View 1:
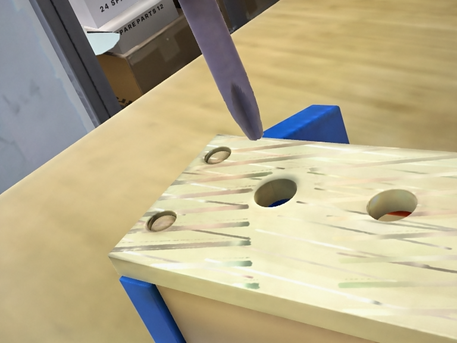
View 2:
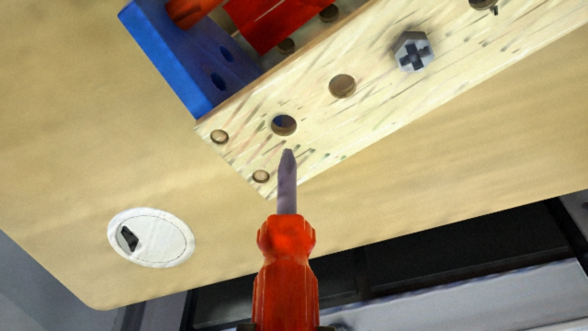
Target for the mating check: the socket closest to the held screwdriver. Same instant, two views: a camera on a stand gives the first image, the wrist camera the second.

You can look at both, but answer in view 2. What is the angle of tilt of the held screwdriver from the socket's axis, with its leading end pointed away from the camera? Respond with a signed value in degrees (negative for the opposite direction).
-3

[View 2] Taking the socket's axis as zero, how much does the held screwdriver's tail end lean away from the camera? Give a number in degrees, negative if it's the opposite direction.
3
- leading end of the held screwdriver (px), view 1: x=256, y=137
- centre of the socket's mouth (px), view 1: x=275, y=192
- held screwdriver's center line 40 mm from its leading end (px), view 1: x=207, y=24
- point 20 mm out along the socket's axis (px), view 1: x=257, y=143
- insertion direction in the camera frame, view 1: [0.31, 0.78, 0.54]
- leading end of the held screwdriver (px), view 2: x=287, y=150
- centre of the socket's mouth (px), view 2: x=284, y=125
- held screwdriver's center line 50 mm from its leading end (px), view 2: x=286, y=222
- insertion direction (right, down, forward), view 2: [0.00, -0.62, 0.78]
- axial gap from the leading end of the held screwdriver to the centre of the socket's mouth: 24 mm
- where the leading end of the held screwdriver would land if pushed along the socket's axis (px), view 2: x=288, y=125
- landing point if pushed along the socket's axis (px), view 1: x=277, y=195
